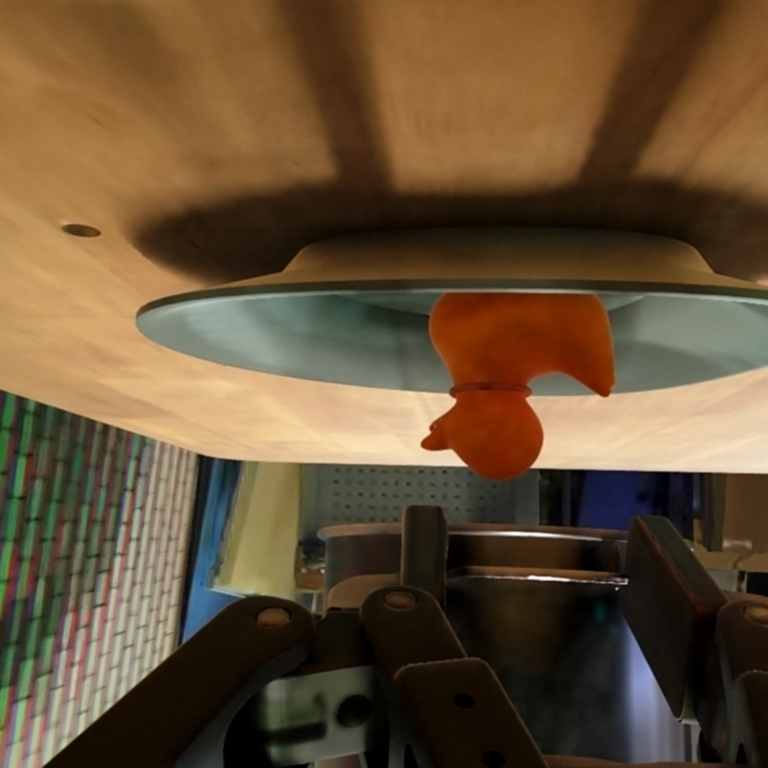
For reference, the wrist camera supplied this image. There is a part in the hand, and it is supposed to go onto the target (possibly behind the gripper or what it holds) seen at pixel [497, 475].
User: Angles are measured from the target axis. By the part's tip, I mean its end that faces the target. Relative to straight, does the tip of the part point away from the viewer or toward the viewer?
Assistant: away
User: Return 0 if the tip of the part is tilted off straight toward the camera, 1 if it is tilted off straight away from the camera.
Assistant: 1
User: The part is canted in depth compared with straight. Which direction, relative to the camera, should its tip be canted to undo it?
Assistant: Toward the camera
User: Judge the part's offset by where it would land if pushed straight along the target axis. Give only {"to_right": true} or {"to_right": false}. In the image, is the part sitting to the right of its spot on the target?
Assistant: {"to_right": true}
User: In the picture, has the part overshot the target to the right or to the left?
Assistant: It has overshot to the right.
